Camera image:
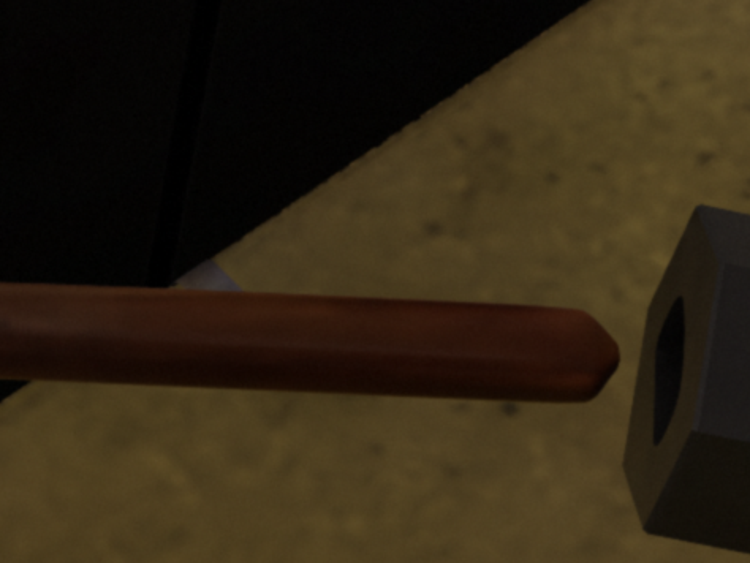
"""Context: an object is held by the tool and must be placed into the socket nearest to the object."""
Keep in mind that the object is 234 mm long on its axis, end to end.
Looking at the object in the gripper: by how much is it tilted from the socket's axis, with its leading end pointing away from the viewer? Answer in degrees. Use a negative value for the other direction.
2.9

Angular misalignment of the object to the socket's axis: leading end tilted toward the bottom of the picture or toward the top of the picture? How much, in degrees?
8.7 deg up

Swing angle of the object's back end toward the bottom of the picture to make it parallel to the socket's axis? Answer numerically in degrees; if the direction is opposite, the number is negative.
-8.7
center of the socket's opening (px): (669, 367)
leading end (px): (617, 356)
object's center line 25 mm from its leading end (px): (397, 347)
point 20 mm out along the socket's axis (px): (496, 331)
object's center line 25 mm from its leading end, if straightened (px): (400, 312)
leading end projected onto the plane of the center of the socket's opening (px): (669, 367)
